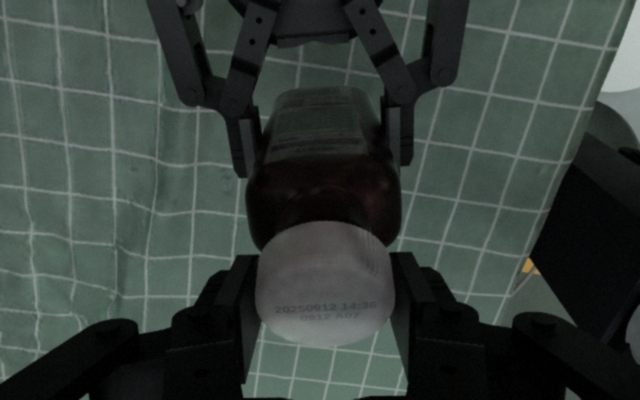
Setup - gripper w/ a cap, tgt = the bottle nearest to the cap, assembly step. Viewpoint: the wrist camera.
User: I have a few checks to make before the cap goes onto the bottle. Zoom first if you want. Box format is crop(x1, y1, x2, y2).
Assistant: crop(230, 150, 450, 370)
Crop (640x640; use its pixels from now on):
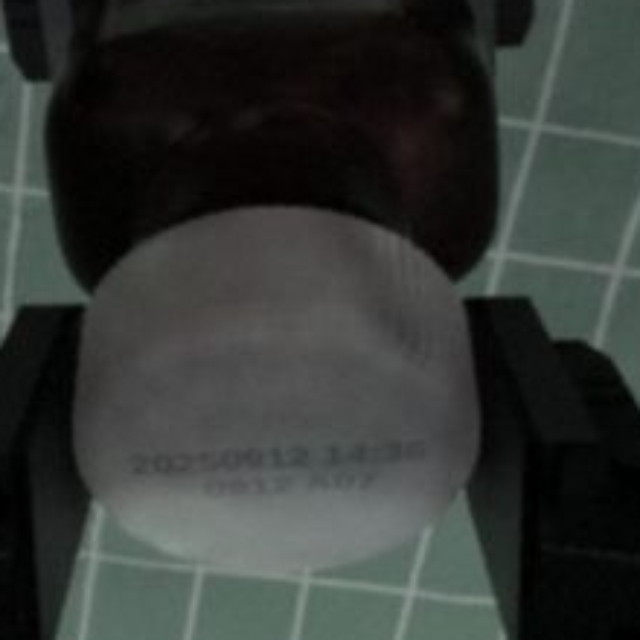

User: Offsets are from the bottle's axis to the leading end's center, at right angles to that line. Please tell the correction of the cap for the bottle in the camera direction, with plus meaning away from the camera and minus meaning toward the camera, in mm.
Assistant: +2.9 mm
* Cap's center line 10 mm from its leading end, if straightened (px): (275, 400)
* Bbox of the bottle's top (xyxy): [124, 186, 425, 439]
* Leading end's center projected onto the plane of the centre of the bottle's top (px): (274, 298)
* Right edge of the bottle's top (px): (427, 317)
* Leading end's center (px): (274, 344)

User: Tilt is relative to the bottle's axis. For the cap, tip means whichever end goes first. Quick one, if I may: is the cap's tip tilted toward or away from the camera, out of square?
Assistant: Toward

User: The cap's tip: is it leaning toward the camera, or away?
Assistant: toward
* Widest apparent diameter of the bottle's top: 301 px
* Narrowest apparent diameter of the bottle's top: 253 px
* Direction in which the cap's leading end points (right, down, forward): [-0.01, -0.65, 0.76]
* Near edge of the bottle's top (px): (273, 185)
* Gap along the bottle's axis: 0.0093 m
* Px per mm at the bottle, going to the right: 8.7
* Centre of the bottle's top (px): (275, 319)
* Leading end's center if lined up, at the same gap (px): (275, 366)
